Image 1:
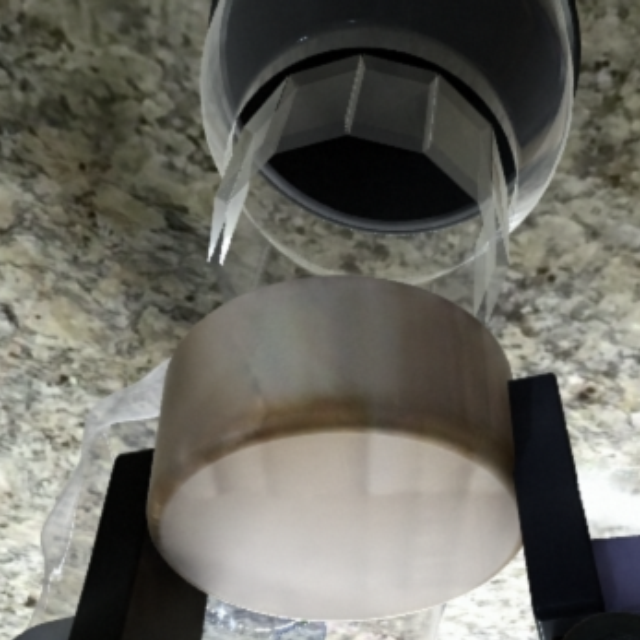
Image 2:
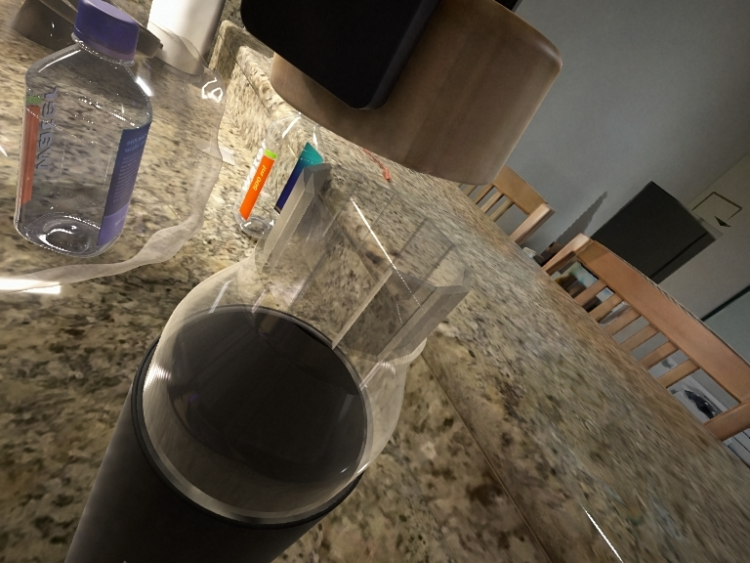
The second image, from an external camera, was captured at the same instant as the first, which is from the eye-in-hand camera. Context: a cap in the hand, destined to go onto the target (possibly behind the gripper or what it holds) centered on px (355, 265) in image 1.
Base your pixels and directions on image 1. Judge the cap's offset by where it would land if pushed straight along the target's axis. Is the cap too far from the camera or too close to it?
Too far from the camera, by 14 mm.
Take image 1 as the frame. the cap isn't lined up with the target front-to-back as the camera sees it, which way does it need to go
forward, toward the camera
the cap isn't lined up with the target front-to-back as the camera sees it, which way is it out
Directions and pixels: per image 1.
back, away from the camera
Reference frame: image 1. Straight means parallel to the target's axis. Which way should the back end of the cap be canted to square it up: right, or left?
It should be canted left.
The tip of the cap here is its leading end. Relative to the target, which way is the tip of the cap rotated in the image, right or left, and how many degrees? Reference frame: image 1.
Left, 8 degrees
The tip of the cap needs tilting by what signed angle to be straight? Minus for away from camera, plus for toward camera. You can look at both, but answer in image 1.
-7°
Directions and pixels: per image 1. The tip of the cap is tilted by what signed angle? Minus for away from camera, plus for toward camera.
+7°
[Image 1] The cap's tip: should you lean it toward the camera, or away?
away
